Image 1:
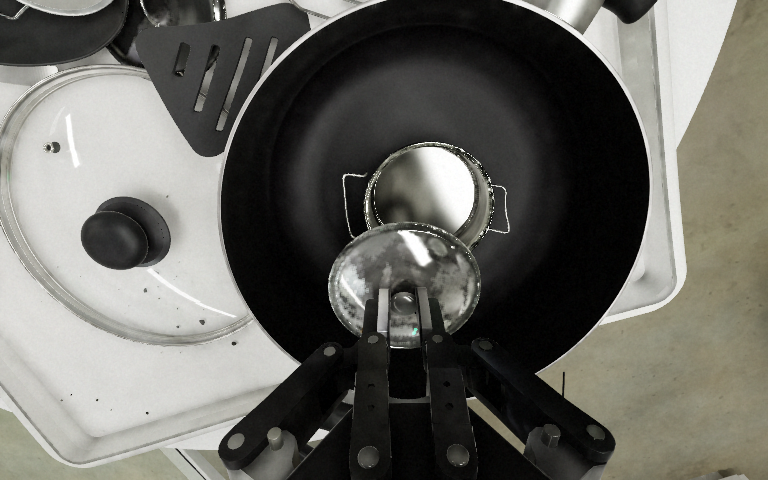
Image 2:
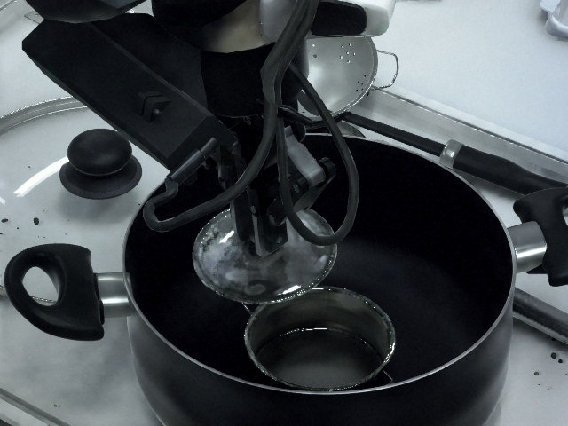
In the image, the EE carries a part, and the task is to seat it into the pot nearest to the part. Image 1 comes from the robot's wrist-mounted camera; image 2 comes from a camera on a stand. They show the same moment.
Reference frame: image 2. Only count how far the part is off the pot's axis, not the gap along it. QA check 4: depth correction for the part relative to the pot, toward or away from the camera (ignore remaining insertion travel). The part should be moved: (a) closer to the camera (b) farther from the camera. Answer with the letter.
b
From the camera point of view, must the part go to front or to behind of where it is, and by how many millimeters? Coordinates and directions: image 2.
To behind, 6 mm
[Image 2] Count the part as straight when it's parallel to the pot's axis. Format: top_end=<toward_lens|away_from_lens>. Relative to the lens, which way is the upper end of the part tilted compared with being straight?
top_end=toward_lens
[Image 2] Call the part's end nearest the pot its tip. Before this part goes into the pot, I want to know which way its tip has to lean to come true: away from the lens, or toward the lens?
Toward the lens
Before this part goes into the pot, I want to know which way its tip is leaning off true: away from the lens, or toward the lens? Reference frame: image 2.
Away from the lens
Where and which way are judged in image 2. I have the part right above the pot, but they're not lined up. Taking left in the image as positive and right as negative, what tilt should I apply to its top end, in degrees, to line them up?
-4.4°
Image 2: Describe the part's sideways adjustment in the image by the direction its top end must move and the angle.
Right, 4.4°
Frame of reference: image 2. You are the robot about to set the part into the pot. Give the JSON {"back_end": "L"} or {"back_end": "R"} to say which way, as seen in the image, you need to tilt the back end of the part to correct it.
{"back_end": "R"}
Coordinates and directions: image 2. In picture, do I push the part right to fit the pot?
Yes
